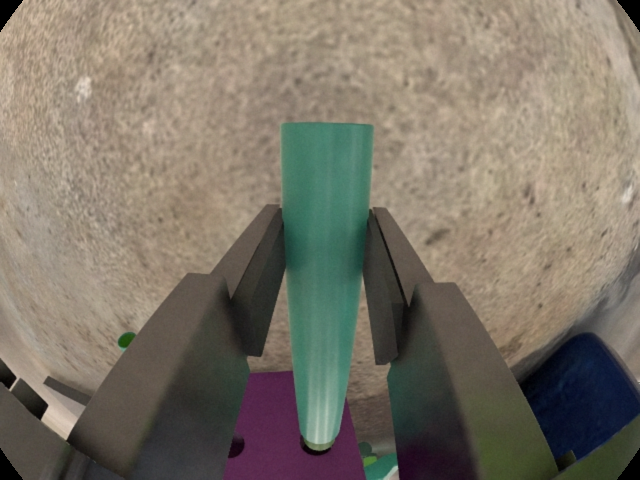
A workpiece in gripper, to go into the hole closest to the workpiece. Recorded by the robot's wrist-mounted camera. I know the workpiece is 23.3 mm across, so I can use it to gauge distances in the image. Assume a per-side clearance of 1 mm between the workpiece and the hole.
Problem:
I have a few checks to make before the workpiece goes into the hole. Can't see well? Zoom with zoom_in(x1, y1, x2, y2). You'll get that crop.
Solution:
zoom_in(240, 320, 400, 480)
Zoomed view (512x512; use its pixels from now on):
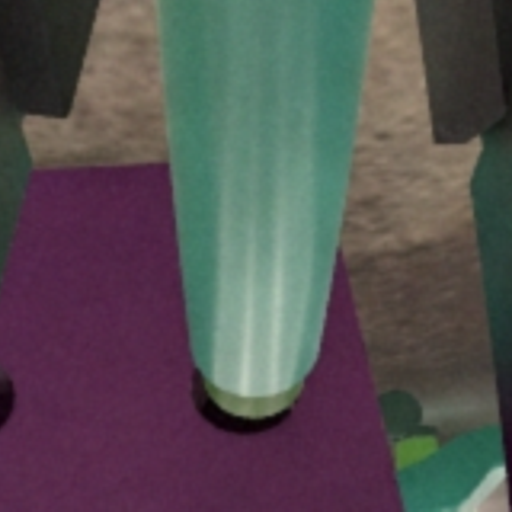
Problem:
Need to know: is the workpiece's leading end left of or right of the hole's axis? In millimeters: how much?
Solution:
2 mm right
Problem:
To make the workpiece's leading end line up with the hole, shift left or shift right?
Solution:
Left
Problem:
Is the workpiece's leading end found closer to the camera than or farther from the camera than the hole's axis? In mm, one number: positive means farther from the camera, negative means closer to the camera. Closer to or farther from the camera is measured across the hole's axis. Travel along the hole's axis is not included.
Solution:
-8
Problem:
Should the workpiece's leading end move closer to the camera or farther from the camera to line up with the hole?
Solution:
Farther
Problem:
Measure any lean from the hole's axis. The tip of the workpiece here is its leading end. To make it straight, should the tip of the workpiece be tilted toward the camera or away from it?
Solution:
The tip should be tilted 2° away from the camera.
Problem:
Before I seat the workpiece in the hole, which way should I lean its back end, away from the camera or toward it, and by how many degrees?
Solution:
Toward the camera, by 2 degrees.
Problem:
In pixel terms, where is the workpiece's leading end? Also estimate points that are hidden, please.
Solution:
(253, 375)
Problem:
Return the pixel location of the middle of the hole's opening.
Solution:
(245, 386)
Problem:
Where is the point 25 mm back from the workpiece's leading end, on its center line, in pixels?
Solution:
(255, 327)
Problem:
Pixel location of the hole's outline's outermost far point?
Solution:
(244, 340)
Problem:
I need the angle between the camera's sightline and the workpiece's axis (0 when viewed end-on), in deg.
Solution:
22
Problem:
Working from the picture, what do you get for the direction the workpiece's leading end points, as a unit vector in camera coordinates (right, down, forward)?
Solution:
[-0.01, 0.90, 0.43]
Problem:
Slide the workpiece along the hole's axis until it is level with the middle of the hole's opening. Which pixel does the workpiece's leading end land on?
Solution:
(253, 416)
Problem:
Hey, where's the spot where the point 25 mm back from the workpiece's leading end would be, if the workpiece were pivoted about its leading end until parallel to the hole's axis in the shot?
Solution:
(253, 332)
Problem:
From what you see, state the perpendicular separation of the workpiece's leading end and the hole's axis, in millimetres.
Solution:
8
